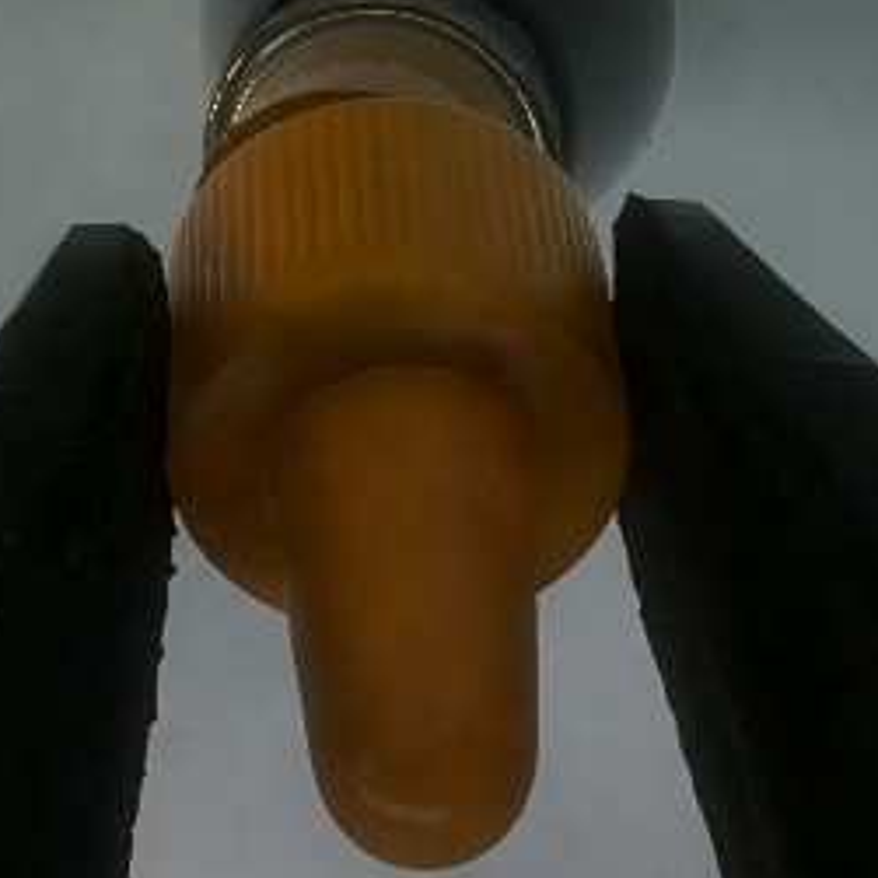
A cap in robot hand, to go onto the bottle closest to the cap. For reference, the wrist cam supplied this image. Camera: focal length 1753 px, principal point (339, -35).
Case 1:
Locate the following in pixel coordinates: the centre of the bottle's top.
(346, 245)

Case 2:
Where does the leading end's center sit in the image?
(384, 280)

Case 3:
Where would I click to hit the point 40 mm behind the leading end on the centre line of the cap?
(423, 734)

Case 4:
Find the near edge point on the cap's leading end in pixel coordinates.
(460, 101)

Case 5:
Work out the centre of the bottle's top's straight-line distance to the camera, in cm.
13.7 cm

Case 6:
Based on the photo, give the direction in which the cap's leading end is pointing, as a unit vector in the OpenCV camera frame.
[-0.03, -0.43, 0.90]

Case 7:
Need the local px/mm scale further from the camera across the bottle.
12.0

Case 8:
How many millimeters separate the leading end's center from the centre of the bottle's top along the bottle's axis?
7.7 mm

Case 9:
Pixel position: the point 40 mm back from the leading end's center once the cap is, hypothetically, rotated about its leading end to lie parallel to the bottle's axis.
(283, 586)

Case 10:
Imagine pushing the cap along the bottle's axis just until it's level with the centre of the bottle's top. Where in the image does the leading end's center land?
(397, 241)

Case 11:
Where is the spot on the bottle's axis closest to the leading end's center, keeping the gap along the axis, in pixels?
(331, 284)

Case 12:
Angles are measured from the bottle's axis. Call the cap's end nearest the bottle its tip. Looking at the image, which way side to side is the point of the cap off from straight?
Left

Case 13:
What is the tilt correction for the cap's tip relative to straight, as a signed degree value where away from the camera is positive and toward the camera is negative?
+9°

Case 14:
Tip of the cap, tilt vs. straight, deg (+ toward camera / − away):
9°

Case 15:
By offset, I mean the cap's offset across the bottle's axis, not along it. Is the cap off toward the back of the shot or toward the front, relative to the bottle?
Toward the front

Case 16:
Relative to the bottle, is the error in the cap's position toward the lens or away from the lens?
Toward the lens
